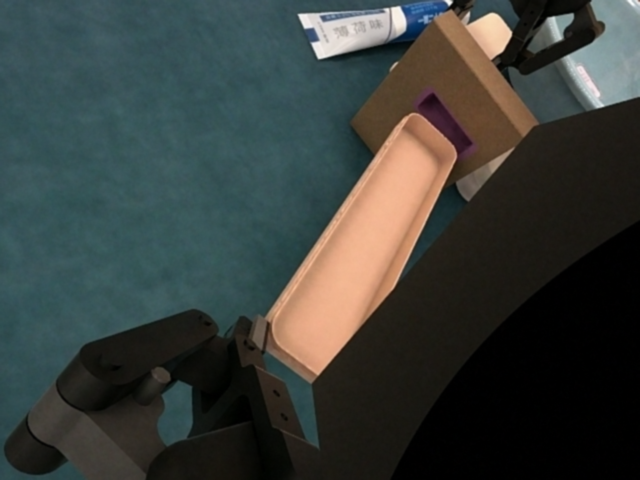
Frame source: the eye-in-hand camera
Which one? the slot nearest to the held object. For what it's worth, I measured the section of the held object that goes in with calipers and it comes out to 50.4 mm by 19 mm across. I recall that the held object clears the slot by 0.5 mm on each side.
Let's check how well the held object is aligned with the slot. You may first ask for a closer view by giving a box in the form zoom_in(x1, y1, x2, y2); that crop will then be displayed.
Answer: zoom_in(130, 0, 510, 380)
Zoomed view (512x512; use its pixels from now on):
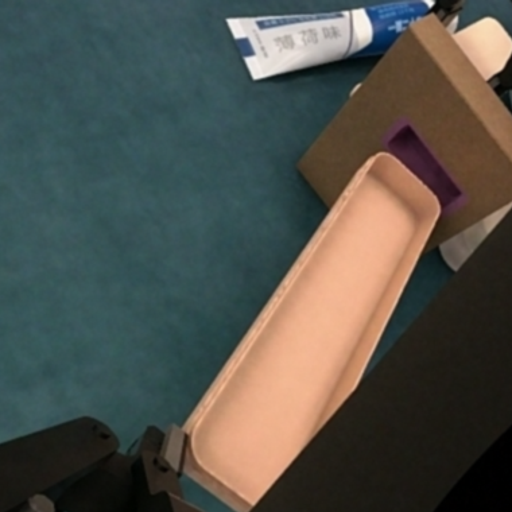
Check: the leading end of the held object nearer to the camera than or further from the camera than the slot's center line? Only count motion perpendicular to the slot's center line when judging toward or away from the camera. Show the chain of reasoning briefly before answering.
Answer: Leading end at [403, 183], slot at [423, 168]
Gap along the axis ≈ 15.2 mm
Pushed straight in, it lands at [418, 172]
Its miss has a component of 6.1 px further from the camera
Scale that way ≈ 1.48 px/mm
Offset = 6.1 / 1.48 = 4.1 mm
Answer: Further
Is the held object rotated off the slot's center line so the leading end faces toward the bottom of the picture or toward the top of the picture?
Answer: Up
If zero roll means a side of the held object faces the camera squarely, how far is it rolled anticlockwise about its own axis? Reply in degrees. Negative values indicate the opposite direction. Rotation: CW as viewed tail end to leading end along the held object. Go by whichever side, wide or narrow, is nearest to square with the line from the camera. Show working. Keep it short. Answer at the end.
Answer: Across its leading end, its midline runs from [379, 161] to [427, 204]
Square to the camera, that would run from [374, 167] to [432, 198]
So it's rolled about 17° clockwise
Answer: -17
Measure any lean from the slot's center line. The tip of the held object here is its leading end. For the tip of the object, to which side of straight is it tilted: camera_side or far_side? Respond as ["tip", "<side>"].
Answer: ["tip", "far_side"]
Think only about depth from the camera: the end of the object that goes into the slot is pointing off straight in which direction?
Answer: Away from the camera
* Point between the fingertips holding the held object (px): [221, 499]
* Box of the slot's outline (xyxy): [385, 122, 463, 212]
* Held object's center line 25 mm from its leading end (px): [388, 208]
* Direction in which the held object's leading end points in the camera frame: [0.48, -0.70, 0.53]
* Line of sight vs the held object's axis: 37 degrees
